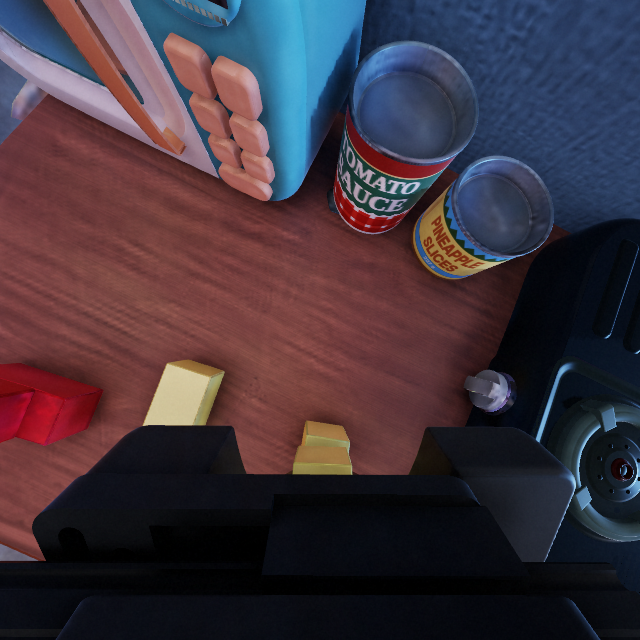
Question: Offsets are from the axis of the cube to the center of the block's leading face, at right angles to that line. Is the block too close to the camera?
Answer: No.
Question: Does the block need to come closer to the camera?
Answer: Yes.
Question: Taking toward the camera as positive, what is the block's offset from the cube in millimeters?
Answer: -2.3 mm
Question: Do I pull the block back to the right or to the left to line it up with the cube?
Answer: right
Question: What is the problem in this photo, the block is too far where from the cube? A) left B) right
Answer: A
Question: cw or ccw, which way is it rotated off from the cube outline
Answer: ccw
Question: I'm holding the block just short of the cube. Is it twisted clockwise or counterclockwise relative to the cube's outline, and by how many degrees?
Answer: Counterclockwise, 8 degrees.
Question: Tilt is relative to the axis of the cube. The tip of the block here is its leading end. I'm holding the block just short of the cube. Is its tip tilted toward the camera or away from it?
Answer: Away from the camera.
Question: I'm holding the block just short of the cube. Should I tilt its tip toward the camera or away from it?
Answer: Toward the camera.
